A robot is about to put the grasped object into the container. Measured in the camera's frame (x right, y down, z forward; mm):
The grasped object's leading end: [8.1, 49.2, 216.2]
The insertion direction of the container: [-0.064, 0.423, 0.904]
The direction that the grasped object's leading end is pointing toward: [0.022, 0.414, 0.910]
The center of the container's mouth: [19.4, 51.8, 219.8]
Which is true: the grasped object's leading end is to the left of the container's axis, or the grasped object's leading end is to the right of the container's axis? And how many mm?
11.6 mm left
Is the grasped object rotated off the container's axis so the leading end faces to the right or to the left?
Right
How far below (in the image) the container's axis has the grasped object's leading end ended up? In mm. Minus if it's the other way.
-0.8
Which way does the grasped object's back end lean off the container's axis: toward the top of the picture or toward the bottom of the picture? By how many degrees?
1° down
